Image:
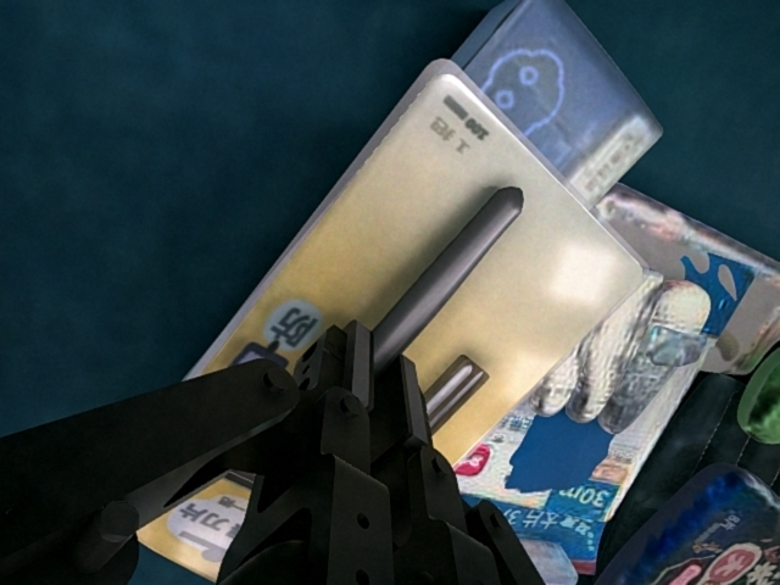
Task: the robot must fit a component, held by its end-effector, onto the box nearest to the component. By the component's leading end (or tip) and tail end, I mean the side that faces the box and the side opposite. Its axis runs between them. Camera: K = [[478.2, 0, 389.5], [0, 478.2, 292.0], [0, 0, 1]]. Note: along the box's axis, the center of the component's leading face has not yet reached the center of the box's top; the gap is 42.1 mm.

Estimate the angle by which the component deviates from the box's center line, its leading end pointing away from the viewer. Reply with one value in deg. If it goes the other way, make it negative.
-1
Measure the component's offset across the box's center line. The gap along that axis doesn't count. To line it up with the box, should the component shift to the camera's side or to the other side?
the camera's side
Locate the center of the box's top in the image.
x=364, y=326
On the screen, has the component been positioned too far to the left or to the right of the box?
It has been positioned too far to the left.
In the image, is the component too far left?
Yes
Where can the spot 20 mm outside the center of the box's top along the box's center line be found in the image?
x=368, y=348
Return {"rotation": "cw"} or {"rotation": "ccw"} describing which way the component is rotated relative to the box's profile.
{"rotation": "ccw"}
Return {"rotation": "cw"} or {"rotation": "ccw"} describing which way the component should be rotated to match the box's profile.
{"rotation": "cw"}
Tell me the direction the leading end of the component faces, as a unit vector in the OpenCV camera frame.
[-0.13, -0.35, 0.93]
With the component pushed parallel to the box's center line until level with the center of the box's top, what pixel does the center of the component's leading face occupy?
x=351, y=340
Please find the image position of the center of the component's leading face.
x=357, y=395
